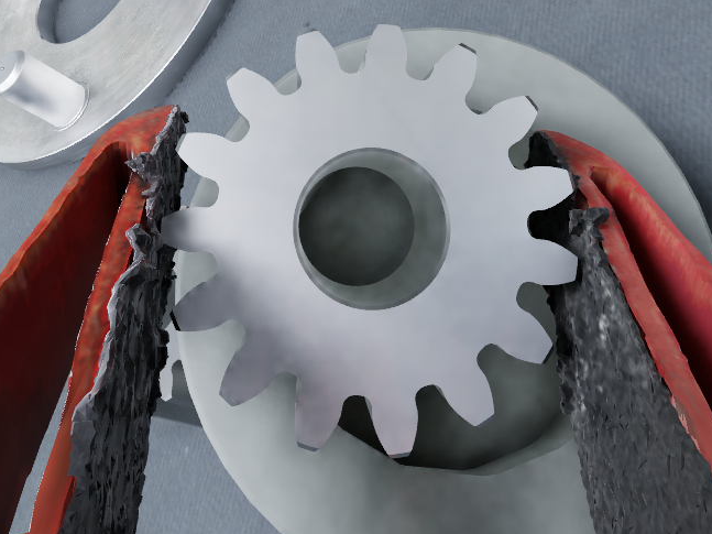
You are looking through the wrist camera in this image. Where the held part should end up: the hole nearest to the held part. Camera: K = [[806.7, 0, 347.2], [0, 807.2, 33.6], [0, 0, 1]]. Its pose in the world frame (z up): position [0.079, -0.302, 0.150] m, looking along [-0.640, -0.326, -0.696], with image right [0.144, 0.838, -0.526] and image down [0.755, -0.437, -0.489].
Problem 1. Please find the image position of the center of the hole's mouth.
(454, 272)
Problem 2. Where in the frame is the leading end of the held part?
(356, 225)
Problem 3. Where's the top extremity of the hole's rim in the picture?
(444, 104)
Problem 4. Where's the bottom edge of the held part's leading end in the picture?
(354, 401)
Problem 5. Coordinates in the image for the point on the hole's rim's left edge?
(274, 271)
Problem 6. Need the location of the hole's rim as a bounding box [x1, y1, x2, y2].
[274, 106, 631, 474]
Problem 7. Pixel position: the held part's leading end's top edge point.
(358, 64)
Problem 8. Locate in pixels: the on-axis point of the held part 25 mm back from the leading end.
(371, 227)
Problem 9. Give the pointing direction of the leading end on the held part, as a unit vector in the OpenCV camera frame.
[-0.05, 0.22, 0.97]
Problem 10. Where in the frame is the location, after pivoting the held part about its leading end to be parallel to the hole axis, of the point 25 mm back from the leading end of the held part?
(370, 169)
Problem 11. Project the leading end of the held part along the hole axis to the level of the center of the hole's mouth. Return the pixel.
(354, 234)
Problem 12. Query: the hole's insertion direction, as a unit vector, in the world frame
[-0.25, -0.52, -0.81]
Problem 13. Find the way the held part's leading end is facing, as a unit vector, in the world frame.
[-0.46, -0.46, -0.76]
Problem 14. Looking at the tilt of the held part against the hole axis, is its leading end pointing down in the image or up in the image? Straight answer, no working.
Up
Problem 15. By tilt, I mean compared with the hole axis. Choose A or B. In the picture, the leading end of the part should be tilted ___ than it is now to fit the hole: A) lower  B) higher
A
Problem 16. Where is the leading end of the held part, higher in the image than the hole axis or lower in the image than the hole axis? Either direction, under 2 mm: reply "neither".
Higher
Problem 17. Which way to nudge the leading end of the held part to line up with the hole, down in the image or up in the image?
Down
